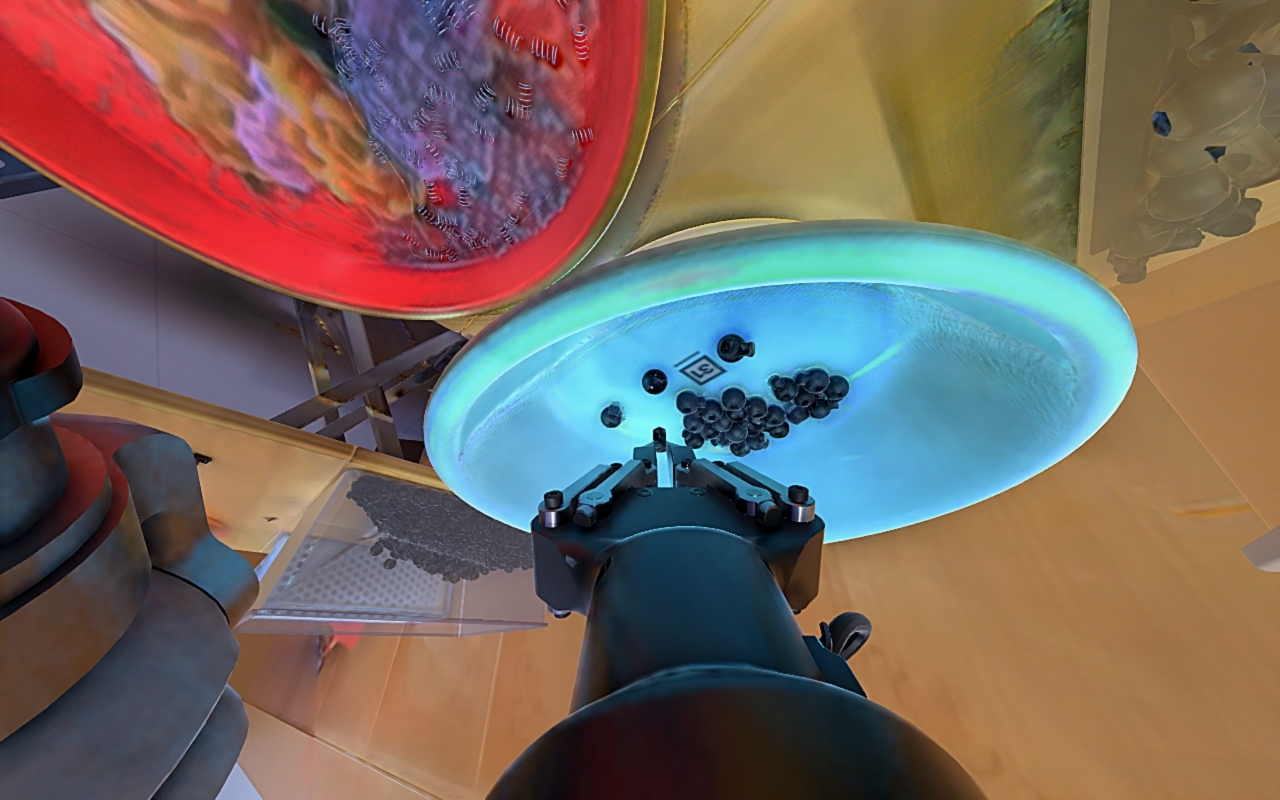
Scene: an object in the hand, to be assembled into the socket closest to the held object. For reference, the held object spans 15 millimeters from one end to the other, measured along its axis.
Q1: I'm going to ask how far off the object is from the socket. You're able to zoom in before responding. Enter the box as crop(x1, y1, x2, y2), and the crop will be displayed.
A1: crop(600, 370, 710, 480)
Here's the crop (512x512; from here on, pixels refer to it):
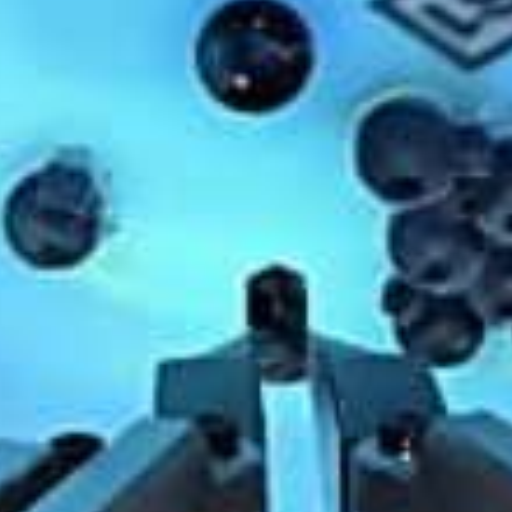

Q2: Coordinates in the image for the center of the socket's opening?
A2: (256, 93)

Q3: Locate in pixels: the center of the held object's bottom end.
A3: (275, 267)

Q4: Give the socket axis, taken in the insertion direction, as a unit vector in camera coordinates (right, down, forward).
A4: [-0.01, -0.82, 0.57]

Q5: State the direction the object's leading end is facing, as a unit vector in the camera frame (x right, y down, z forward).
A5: [-0.02, -0.85, 0.52]

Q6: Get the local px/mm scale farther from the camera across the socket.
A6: 4.0

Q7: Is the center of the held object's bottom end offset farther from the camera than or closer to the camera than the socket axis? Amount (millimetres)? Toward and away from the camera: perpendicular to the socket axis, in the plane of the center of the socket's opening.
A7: 2 mm closer
